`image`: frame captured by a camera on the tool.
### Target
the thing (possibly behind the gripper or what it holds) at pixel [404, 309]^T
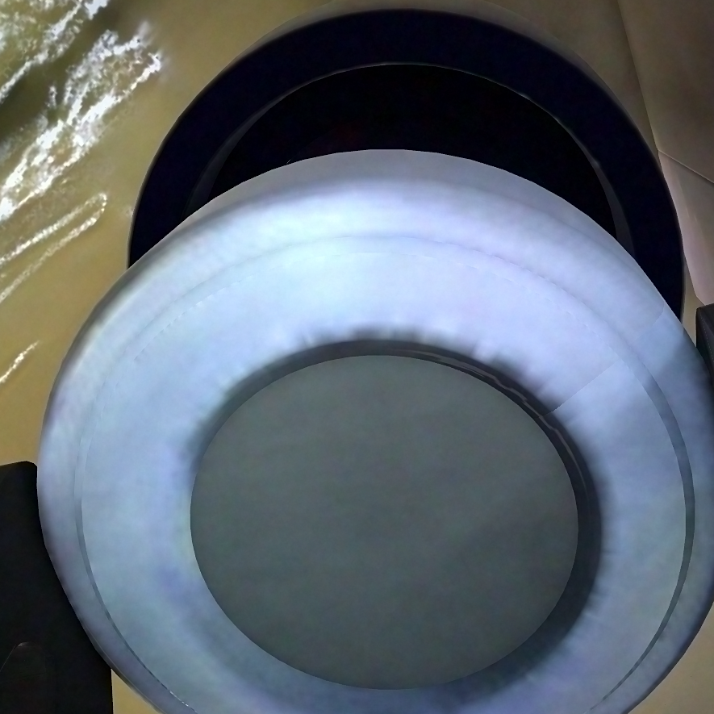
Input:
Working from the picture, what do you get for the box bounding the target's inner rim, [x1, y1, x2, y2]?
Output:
[175, 65, 639, 512]

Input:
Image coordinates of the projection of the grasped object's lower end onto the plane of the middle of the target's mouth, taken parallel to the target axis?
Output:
x=404, y=341

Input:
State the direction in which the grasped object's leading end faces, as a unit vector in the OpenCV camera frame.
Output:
[0.02, -0.38, 0.92]

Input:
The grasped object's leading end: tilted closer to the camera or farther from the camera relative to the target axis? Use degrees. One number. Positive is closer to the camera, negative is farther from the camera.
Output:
+1

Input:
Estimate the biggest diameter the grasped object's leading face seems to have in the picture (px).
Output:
610 px

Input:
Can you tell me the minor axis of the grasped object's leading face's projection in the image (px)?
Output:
543 px

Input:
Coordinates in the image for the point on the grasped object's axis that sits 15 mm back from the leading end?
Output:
x=383, y=540

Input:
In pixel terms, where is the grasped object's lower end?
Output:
x=393, y=457

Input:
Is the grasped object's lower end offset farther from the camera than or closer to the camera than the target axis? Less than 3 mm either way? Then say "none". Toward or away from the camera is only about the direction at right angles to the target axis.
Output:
Farther

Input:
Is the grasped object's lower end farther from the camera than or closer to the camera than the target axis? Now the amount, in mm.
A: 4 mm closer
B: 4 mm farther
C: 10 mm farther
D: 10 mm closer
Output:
B

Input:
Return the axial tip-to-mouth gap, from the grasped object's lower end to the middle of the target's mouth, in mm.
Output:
35 mm
